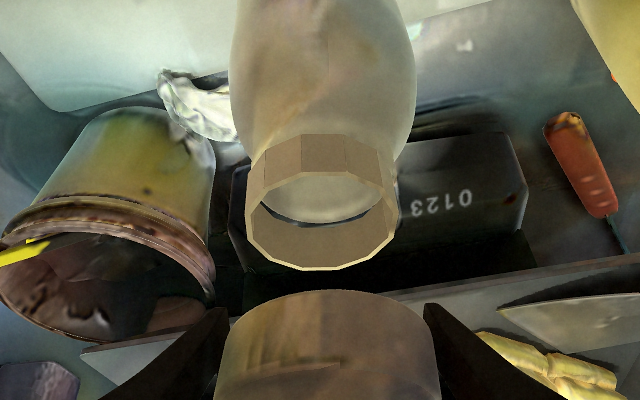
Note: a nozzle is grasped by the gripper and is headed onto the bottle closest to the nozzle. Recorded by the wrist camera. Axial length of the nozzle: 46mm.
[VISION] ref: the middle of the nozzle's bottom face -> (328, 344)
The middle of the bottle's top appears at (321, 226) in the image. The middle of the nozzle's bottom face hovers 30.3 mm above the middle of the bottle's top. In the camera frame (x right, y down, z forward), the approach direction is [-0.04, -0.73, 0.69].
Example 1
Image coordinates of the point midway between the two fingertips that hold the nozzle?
(326, 325)
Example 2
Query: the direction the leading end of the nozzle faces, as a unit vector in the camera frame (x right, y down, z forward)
[-0.02, -0.66, 0.75]
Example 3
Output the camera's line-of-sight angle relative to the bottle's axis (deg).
50
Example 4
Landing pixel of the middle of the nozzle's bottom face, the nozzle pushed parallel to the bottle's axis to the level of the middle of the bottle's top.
(322, 236)
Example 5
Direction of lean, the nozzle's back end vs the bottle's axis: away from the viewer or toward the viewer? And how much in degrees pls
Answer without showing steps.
5 deg toward
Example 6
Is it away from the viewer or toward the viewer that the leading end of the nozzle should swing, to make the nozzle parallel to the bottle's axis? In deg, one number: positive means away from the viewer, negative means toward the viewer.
-5
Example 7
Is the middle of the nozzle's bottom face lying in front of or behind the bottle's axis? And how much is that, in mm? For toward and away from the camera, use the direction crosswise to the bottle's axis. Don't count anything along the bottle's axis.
4 mm behind
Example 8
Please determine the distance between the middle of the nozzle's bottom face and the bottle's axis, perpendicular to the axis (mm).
4
